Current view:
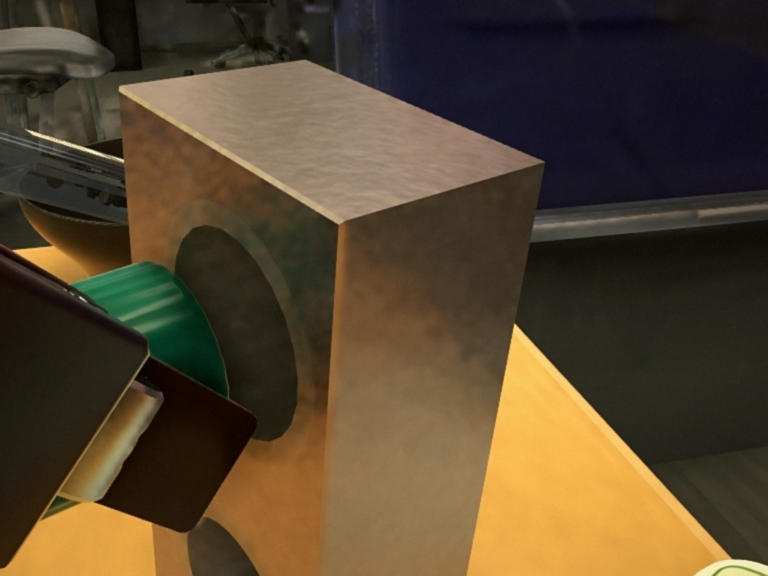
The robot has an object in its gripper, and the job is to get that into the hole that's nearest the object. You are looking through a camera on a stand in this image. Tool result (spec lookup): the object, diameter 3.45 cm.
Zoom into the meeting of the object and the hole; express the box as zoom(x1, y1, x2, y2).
zoom(50, 150, 420, 520)
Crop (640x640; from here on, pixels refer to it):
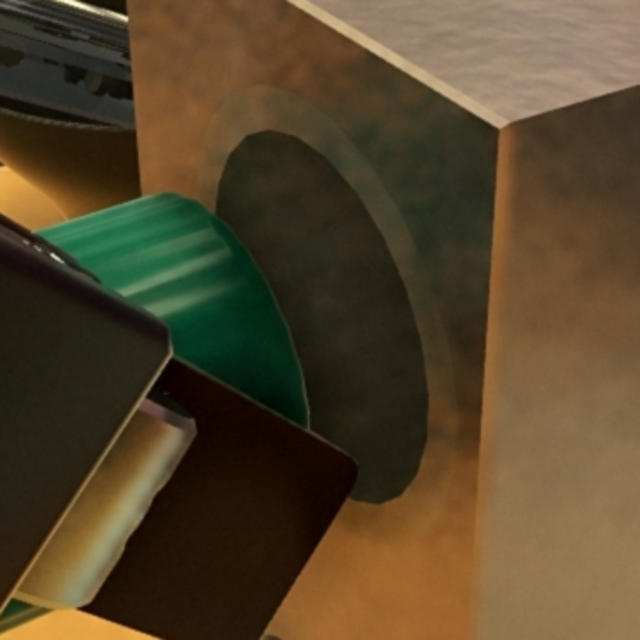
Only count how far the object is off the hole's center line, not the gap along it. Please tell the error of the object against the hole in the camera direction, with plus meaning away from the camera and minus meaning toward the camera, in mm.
+14.5 mm
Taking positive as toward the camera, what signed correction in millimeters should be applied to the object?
+14.5 mm
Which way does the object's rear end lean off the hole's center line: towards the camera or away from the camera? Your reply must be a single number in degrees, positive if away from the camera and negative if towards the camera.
-0.4
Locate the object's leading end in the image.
(224,351)
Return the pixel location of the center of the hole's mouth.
(312,320)
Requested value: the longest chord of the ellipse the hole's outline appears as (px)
392
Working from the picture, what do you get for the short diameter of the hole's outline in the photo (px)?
177
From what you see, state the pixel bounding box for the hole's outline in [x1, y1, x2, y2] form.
[214, 129, 428, 504]
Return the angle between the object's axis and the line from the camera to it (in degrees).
67.0
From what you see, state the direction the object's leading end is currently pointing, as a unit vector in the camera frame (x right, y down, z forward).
[0.74, -0.29, 0.61]
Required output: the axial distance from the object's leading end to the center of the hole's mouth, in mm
3.3
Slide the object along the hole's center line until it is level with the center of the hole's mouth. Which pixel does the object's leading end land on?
(253,340)
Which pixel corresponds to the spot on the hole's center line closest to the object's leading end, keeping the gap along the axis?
(282,331)
